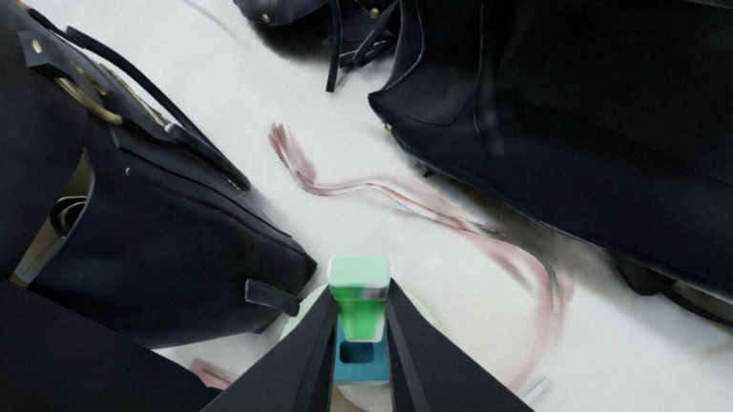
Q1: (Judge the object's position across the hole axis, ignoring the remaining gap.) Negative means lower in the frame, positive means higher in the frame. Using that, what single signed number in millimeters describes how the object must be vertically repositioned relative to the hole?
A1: -7.1 mm
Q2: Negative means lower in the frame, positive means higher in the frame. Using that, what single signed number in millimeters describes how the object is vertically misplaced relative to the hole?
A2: +7.1 mm
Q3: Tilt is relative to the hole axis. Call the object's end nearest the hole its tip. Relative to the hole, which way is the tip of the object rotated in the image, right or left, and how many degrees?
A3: Right, 14.0 degrees
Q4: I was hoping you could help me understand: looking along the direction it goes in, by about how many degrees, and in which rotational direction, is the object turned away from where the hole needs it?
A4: 2.7° clockwise
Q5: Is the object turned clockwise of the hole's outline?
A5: Yes.
